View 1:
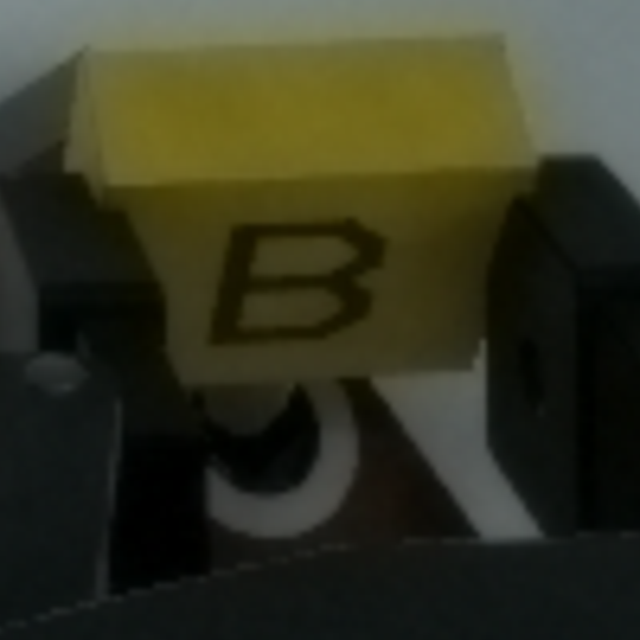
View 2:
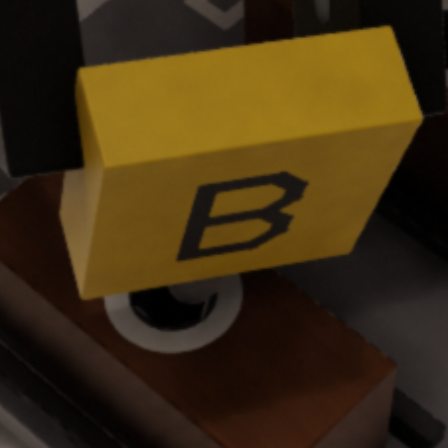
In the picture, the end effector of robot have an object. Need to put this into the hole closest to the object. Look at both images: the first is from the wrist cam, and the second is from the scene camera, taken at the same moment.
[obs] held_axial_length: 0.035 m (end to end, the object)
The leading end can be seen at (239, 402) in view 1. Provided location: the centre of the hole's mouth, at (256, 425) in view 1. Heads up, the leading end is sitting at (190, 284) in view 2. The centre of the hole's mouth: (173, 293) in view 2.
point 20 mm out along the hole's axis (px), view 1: (353, 326)
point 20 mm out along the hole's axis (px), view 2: (158, 169)
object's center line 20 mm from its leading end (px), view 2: (222, 187)
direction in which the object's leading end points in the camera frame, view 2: [-0.17, 0.34, 0.92]
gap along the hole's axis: 2.0 mm
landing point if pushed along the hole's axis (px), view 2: (191, 295)
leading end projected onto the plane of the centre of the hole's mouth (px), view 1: (229, 412)

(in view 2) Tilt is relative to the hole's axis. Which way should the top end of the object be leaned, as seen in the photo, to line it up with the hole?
Left

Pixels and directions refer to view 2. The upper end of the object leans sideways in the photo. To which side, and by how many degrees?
Right, 10°

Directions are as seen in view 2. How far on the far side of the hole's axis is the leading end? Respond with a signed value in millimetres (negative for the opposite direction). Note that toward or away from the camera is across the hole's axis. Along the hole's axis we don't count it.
-0.5

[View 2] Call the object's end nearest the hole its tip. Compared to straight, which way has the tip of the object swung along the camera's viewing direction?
Away from the camera

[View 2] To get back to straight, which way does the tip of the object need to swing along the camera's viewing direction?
Toward the camera

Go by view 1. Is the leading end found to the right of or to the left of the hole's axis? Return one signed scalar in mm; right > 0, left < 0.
-1.7

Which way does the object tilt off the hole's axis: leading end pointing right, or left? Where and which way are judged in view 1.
right
